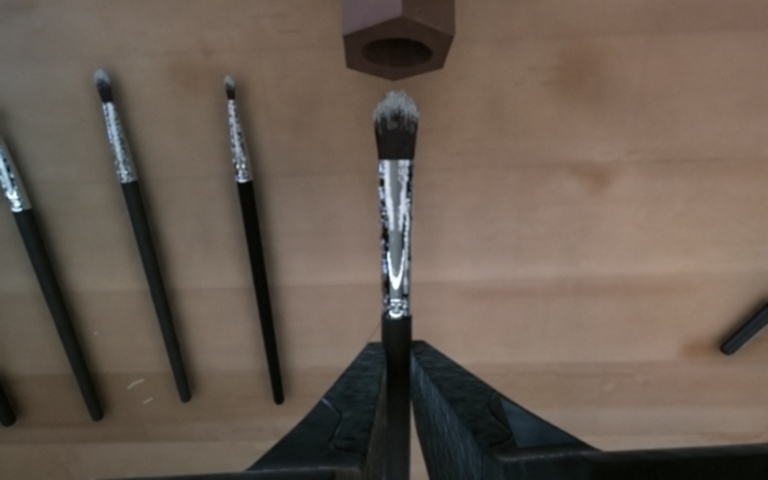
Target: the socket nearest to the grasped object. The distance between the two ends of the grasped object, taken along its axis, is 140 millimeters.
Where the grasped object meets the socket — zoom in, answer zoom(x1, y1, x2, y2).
zoom(230, 0, 490, 260)
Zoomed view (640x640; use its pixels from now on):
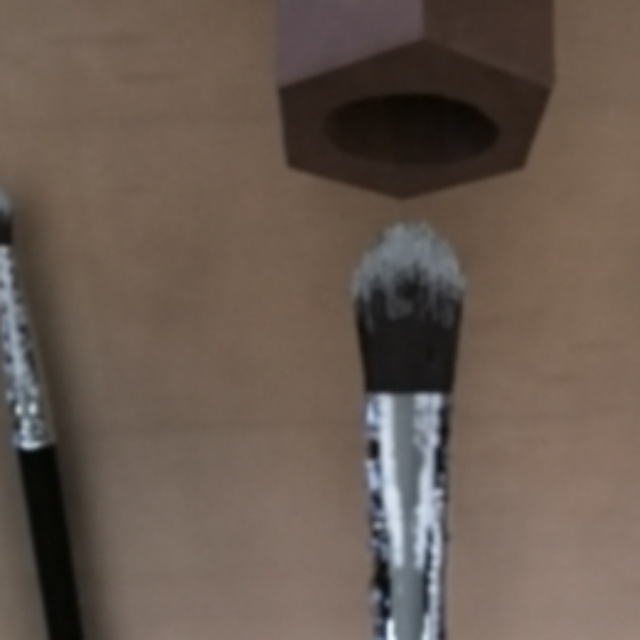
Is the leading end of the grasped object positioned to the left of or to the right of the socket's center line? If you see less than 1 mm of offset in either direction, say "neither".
neither
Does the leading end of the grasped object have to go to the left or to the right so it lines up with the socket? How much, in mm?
Right, 0.5 mm
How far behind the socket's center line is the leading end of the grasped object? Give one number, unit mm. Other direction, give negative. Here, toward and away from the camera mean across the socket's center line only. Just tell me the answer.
0.0
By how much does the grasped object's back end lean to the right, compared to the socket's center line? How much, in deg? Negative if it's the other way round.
-1
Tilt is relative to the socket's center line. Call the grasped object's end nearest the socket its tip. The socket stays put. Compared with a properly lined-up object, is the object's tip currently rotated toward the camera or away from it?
The tip is rotated 17° toward the camera.
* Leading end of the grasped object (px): (406, 220)
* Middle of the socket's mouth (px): (410, 131)
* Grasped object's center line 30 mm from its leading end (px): (408, 549)
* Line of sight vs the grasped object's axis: 83 deg
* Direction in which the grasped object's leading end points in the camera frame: [-0.01, -0.97, -0.23]
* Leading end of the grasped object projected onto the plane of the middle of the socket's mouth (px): (405, 131)
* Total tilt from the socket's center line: 17 deg
